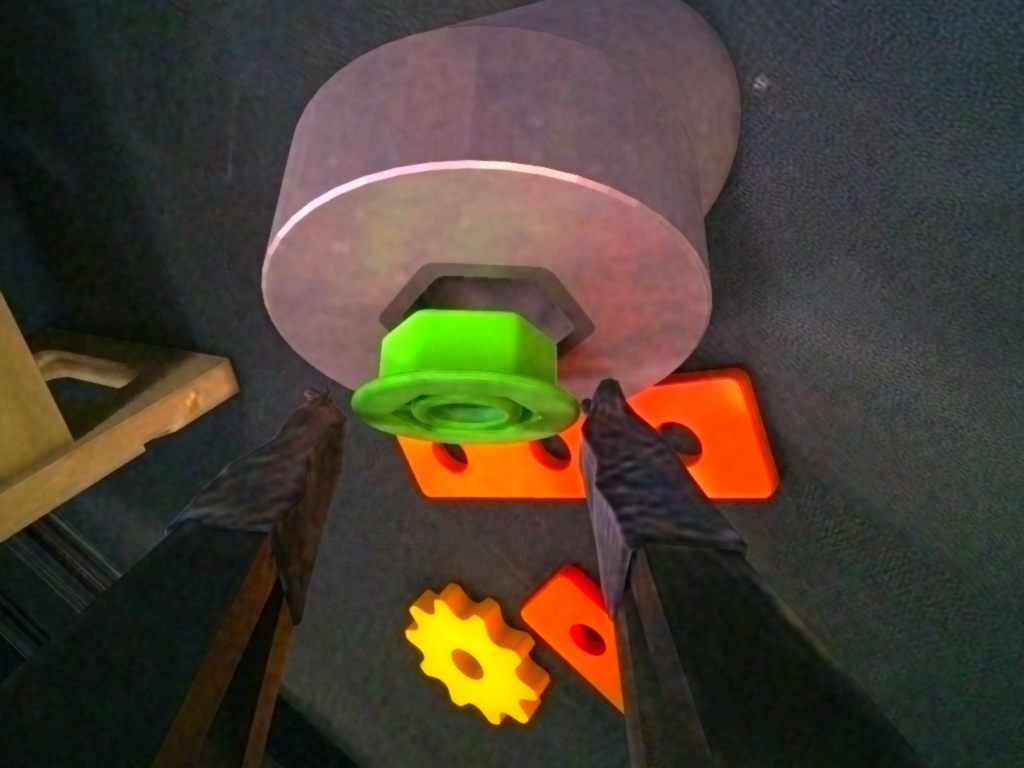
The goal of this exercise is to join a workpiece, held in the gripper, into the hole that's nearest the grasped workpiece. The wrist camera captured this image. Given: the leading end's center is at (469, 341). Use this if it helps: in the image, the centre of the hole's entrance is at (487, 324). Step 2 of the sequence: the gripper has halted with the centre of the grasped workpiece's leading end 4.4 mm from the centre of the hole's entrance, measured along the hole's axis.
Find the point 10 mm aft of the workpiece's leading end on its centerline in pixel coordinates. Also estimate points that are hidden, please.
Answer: (467, 401)

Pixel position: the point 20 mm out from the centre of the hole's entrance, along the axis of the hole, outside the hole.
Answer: (480, 435)

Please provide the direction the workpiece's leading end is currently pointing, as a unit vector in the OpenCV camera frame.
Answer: [0.02, -0.95, 0.32]

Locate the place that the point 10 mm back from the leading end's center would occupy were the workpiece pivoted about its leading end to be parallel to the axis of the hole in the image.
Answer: (465, 396)

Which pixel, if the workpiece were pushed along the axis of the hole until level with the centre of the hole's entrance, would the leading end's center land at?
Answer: (471, 317)

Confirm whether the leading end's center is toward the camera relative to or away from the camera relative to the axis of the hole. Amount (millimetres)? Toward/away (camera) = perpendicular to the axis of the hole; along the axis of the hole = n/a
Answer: 1.7 mm toward

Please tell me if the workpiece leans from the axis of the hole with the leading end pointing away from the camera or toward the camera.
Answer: toward

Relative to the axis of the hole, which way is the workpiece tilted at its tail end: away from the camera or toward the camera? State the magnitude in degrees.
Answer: 11° away

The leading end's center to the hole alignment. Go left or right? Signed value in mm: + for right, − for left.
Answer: 2.6

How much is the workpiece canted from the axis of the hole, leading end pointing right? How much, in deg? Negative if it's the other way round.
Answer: -1

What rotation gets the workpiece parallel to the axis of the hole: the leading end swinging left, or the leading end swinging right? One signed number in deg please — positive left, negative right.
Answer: -1
